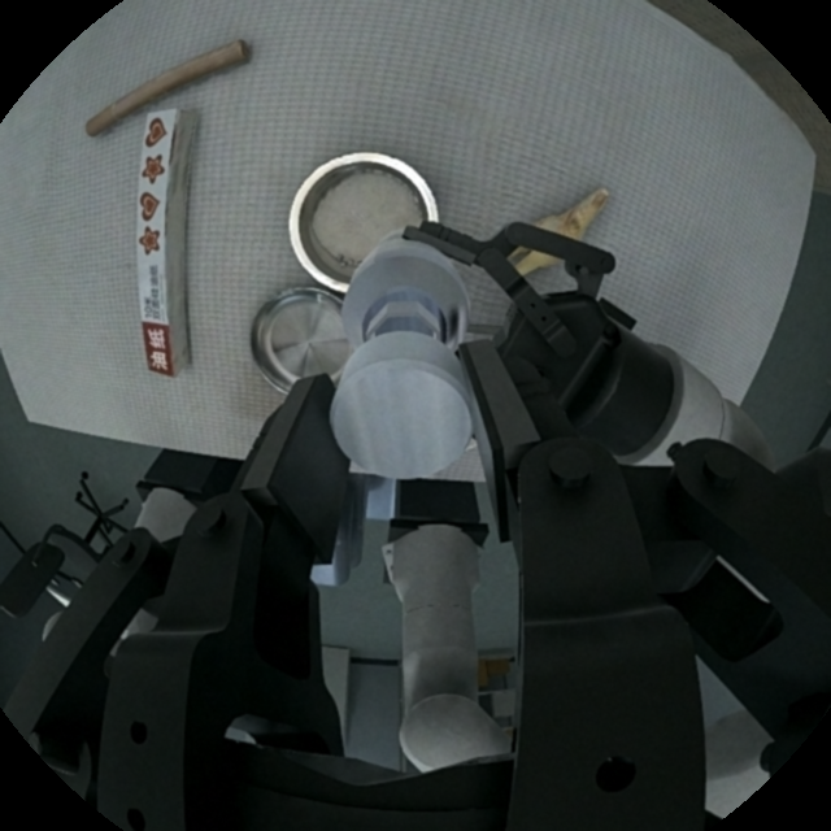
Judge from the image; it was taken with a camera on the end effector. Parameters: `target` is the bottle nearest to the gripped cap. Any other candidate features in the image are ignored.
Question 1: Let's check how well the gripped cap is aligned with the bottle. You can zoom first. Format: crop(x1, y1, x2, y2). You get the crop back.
crop(310, 260, 520, 470)
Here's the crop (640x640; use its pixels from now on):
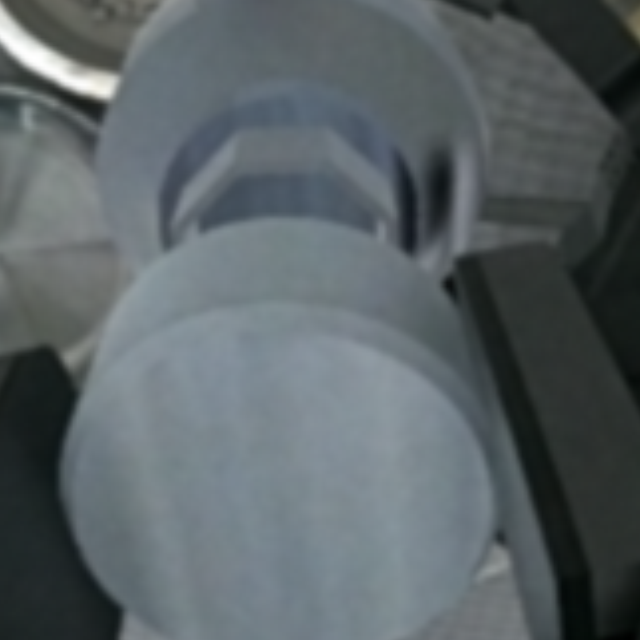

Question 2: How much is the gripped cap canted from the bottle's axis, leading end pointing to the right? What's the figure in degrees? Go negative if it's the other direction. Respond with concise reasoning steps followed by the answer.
Leading end at (286, 396)
10 mm back along its center line: (283, 464)
If it were straight, that would be at (285, 465)
The difference has a component of 2.0 px to the left
At about 13.59 px/mm, that's 2.0 / 13.59 = 0.1 mm
Its back end leans asin(0.1 / 10) = 1° that way, so its leading end points to the right
Answer: 1

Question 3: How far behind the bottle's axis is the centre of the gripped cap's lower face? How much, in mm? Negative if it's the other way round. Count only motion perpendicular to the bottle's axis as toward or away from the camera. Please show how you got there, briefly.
Leading end at (286, 396), bottle at (286, 267)
Gap along the axis ≈ 31.3 mm
Pushed straight on, it lands at (290, 248)
Its miss has a component of 19.2 px toward the viewer
Scale that way ≈ 8.45 px/mm
Offset = 19.2 / 8.45 = 2.3 mm
Answer: -2.3

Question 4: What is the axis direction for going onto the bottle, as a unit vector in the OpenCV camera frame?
[-0.02, -0.57, 0.82]

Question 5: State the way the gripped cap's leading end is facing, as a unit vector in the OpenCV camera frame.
[0.00, -0.56, 0.83]

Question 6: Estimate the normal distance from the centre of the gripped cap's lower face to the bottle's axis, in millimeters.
2.3
